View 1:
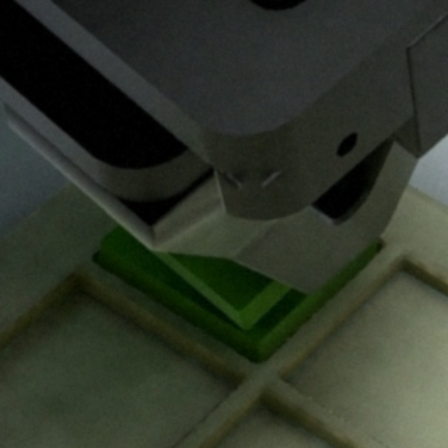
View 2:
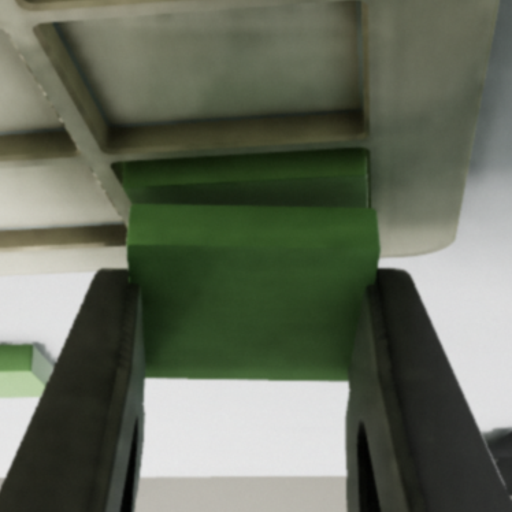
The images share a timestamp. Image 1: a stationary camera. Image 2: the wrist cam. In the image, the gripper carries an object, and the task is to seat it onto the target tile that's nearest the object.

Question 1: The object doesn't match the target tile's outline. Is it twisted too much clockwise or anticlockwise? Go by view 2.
clockwise
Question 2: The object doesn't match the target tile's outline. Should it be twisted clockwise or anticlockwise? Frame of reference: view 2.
anticlockwise
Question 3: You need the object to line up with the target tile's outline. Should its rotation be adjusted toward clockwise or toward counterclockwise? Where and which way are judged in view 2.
It should be adjusted toward counterclockwise.
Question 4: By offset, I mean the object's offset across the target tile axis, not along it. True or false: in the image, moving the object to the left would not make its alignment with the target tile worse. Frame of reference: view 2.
False
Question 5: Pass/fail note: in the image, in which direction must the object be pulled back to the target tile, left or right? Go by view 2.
Right
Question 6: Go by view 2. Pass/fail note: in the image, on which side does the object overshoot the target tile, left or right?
Left
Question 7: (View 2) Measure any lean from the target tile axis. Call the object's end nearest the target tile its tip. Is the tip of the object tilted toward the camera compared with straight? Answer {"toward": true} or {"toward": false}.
{"toward": false}
